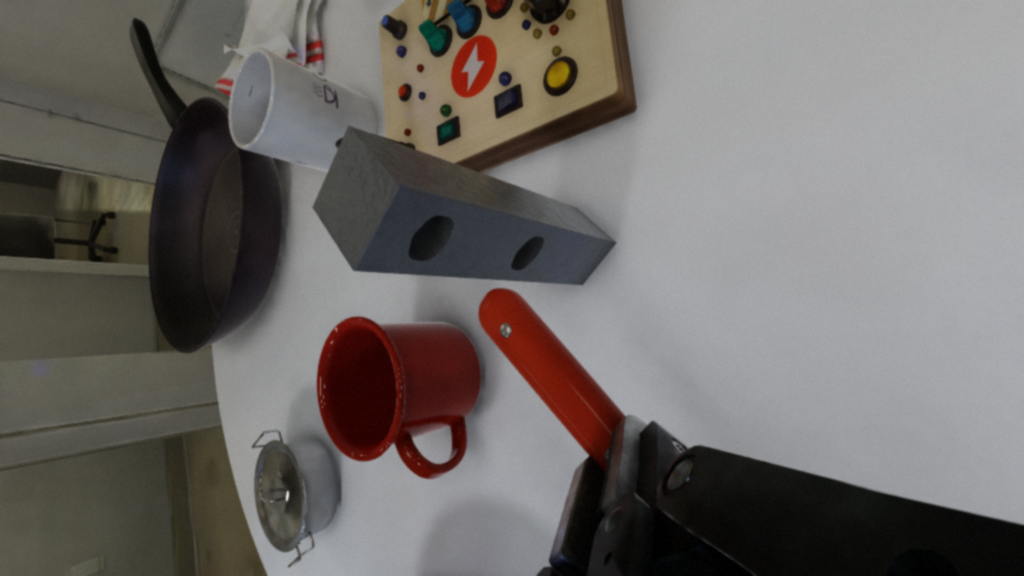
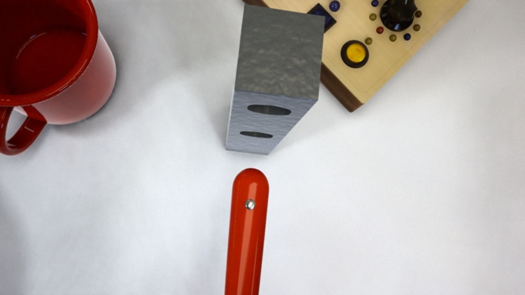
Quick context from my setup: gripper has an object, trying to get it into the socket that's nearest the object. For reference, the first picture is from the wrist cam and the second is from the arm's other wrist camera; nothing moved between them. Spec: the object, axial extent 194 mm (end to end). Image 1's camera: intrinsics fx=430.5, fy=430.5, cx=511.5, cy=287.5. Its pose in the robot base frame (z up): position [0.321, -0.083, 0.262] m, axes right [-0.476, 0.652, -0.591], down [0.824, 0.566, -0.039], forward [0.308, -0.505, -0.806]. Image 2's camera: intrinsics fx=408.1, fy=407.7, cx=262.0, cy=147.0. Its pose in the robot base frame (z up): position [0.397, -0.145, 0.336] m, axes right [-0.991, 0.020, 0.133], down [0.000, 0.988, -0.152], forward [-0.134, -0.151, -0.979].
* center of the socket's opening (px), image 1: (431, 239)
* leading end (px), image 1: (487, 295)
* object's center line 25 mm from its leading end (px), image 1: (530, 345)
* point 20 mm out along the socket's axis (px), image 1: (460, 274)
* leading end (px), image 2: (252, 168)
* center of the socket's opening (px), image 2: (269, 110)
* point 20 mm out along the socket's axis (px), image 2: (264, 152)
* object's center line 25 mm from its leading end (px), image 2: (247, 221)
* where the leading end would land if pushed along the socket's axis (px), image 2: (258, 115)
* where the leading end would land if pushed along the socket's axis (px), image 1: (449, 250)
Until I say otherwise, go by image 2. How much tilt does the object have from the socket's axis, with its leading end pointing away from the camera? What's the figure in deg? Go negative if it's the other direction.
0
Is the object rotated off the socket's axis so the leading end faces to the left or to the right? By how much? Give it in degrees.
left, 1°
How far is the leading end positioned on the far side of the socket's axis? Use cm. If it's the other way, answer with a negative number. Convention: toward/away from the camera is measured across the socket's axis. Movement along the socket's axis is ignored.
1.17
